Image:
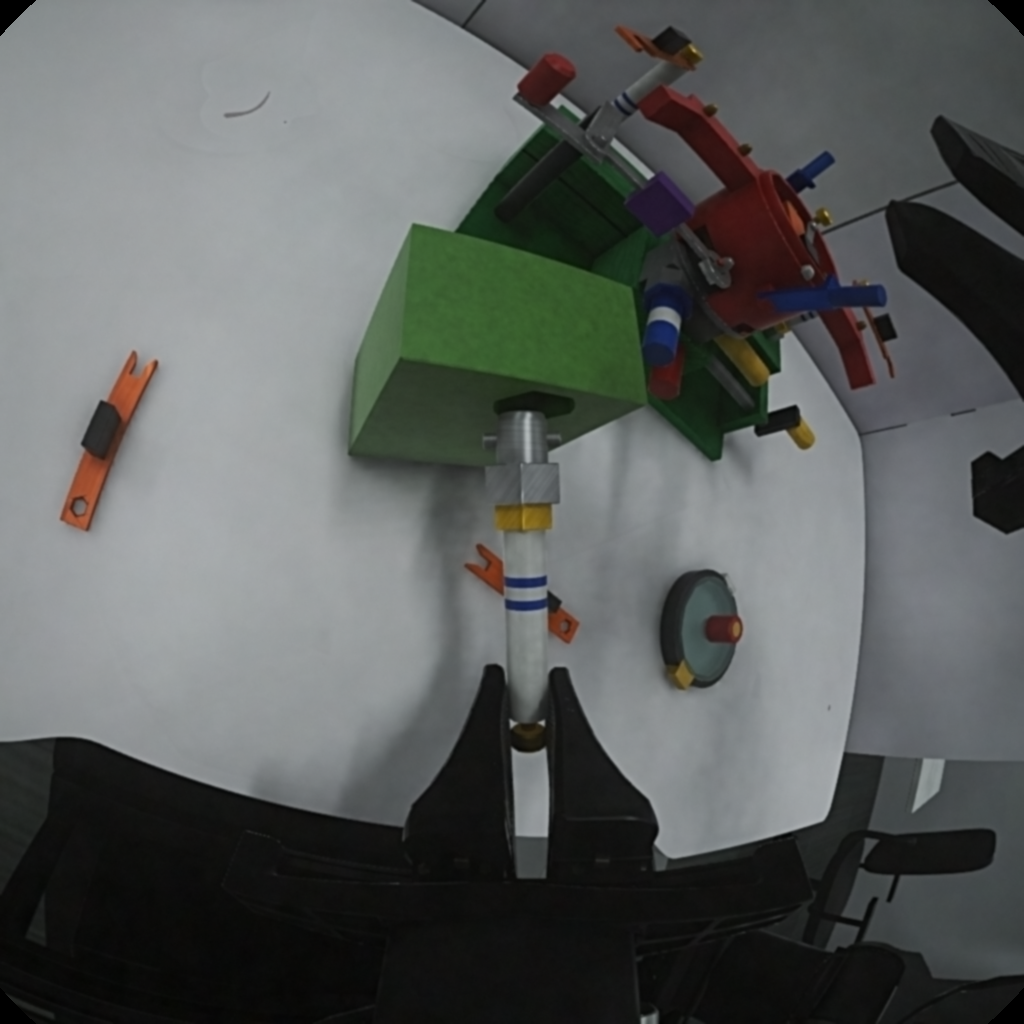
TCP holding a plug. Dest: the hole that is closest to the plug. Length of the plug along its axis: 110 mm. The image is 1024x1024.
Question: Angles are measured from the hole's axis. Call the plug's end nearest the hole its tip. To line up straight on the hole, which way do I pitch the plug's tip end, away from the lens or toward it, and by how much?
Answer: Away from the lens, 10°

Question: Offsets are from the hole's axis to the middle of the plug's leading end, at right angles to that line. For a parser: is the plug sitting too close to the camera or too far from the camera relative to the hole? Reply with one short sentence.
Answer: It is too close to the camera.

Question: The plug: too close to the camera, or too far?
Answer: Too close

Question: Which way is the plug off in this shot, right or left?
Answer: It's off to the left.
